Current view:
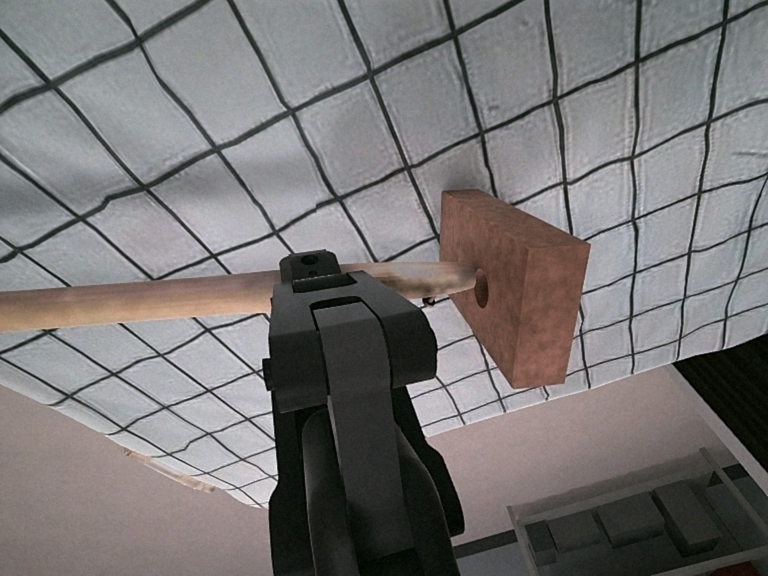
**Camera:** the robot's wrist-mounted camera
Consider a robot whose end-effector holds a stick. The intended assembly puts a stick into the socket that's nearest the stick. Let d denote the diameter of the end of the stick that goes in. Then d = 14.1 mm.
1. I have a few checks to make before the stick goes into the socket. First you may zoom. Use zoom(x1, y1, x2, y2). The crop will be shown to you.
zoom(350, 220, 520, 390)
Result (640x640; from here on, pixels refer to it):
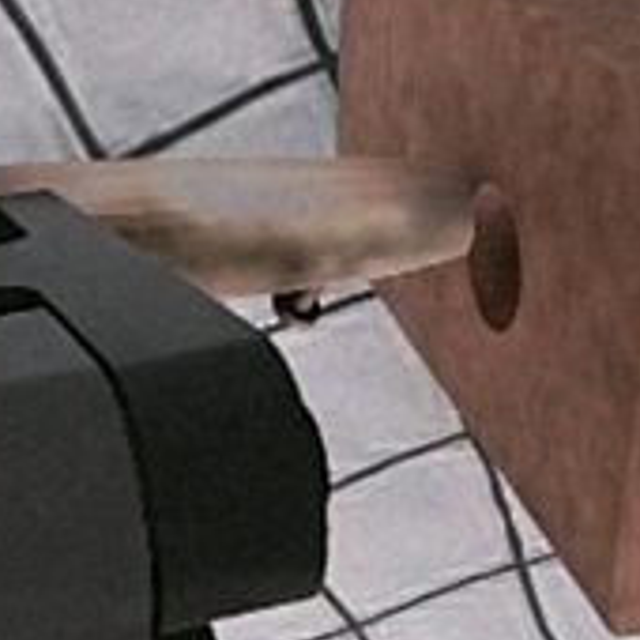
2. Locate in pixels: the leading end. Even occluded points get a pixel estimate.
[459, 210]
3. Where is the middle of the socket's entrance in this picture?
[492, 258]
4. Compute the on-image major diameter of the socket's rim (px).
151
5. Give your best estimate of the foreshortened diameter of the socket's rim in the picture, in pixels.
54
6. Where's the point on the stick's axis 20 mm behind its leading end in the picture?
[289, 223]
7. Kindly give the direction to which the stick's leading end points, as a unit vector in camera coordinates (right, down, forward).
[0.99, -0.08, 0.11]
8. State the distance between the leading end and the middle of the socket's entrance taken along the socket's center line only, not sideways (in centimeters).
0.2
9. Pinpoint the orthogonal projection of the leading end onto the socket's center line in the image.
[477, 259]
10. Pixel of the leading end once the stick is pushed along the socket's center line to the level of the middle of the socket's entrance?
[474, 209]
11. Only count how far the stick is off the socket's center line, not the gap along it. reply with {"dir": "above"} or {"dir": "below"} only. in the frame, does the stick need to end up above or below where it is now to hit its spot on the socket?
{"dir": "below"}
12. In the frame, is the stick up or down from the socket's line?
It's up from the line in the frame.
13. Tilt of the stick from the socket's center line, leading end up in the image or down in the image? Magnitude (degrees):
0°
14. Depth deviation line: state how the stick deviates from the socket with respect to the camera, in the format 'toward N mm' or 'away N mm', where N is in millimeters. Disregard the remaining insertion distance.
away 5 mm
